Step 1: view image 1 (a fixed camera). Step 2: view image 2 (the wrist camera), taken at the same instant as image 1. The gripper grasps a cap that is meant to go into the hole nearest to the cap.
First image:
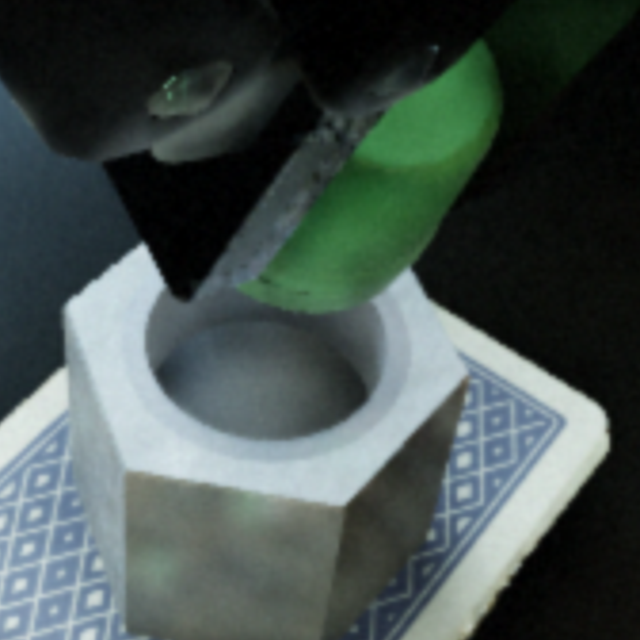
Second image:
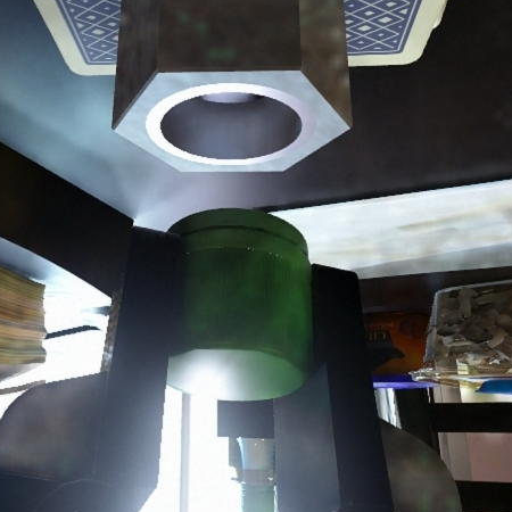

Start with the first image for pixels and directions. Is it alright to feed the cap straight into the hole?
Not yet. Tilt the cap's rear end 14° left and 8° away from the camera, pivoting on its leading end. Shift the cap 0.001 m left and 0.002 m away from the camera. Then guide it straight in.
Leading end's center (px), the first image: (294, 200)
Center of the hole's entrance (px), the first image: (266, 339)
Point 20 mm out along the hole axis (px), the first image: (279, 215)
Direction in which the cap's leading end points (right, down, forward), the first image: [-0.31, 0.52, 0.80]
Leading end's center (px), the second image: (234, 249)
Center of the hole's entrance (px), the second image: (230, 129)
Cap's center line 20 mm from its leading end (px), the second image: (230, 360)
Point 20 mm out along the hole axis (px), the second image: (230, 230)
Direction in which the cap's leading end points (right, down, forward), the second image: [0.06, -0.83, 0.56]
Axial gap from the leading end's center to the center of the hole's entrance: 0.024 m
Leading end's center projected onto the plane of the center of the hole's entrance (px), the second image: (234, 124)
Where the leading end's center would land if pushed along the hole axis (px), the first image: (276, 353)
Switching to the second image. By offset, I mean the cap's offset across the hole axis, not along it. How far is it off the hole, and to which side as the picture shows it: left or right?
1 mm to the right
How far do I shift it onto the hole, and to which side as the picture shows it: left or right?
1 mm to the left
